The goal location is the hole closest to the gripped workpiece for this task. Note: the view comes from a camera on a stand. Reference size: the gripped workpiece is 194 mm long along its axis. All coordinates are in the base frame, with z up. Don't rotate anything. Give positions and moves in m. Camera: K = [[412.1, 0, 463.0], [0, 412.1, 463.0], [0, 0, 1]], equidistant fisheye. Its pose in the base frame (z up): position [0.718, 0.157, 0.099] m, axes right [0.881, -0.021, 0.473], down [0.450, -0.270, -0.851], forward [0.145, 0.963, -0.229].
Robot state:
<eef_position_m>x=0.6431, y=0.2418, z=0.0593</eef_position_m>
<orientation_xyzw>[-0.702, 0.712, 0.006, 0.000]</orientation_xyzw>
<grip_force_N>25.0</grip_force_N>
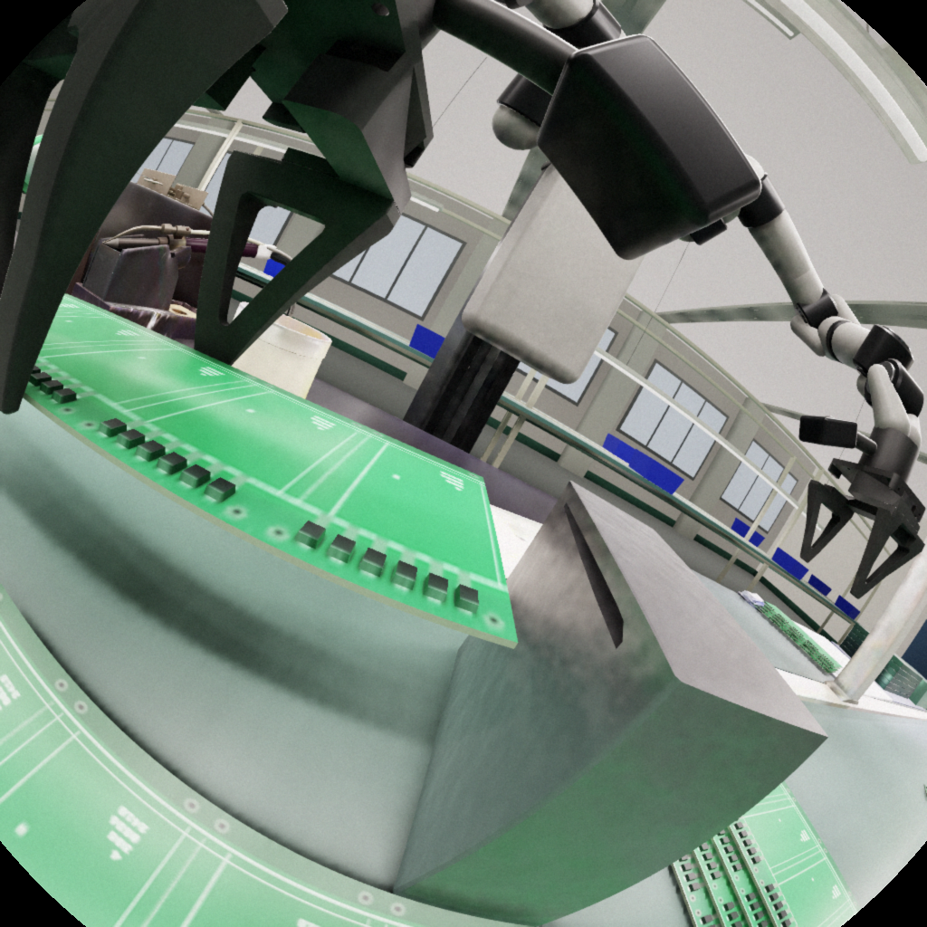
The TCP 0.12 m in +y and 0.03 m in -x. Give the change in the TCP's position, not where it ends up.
x=-0.0300, y=0.1200, z=0.0000

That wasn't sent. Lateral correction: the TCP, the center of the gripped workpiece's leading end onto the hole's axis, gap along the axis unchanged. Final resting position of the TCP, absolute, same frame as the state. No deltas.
x=0.6441, y=0.2472, z=0.0638
